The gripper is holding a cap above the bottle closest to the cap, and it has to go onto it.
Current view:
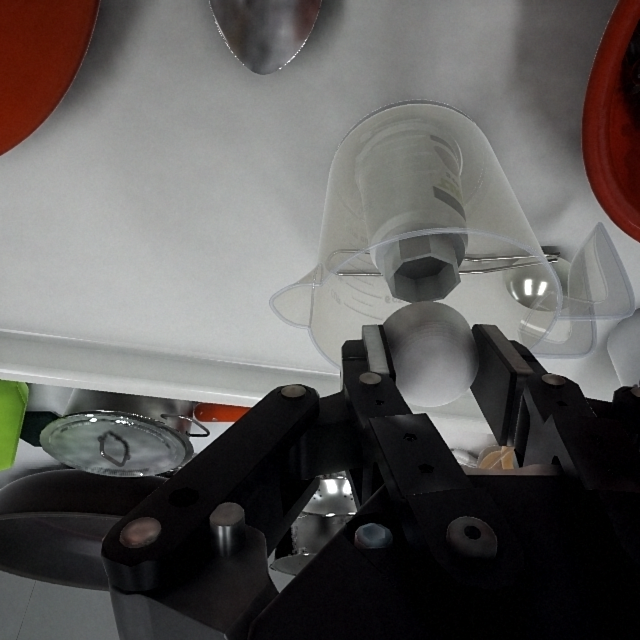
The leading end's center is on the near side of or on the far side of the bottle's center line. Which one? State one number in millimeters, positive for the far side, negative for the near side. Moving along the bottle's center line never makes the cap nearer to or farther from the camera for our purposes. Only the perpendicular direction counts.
+4.5
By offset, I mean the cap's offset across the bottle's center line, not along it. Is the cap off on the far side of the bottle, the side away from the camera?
Yes
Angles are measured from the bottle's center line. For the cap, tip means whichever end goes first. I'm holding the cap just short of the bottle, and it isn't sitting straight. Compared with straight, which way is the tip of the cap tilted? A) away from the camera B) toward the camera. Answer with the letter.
A
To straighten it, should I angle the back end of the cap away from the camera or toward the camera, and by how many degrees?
Away from the camera, 29 degrees
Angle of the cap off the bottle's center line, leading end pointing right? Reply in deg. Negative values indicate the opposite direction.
-7
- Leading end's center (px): (423, 347)
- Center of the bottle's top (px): (423, 280)
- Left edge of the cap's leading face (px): (375, 356)
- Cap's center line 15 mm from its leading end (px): (432, 368)
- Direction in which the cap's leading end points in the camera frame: [0.01, -0.36, 0.93]
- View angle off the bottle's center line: 48°
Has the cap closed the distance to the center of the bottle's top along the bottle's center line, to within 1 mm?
No
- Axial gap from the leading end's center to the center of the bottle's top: 25.5 mm
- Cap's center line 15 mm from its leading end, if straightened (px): (429, 387)
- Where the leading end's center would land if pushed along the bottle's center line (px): (416, 289)
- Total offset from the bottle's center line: 5.3 mm
